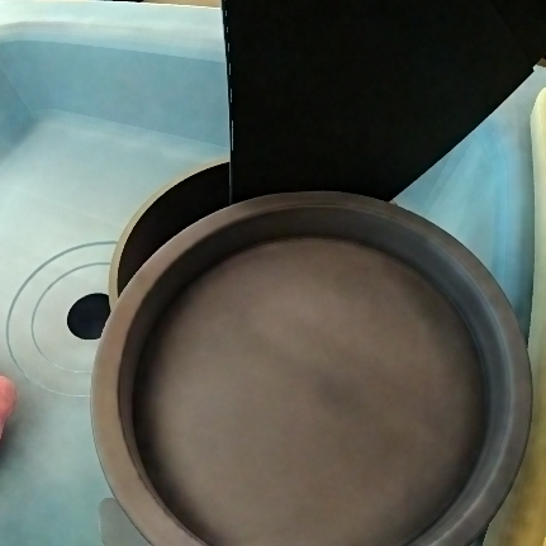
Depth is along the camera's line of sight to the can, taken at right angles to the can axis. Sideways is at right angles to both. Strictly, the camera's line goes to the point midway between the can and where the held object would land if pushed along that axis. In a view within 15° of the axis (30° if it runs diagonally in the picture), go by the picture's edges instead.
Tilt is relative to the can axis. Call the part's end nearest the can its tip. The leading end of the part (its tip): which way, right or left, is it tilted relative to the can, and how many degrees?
Left, 2°
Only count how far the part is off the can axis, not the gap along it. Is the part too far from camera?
No
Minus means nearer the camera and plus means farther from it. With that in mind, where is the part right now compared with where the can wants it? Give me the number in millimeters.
-24.9 mm
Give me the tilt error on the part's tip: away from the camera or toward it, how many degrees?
Toward the camera, 2°
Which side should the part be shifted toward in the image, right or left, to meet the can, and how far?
Left, 12.2 mm
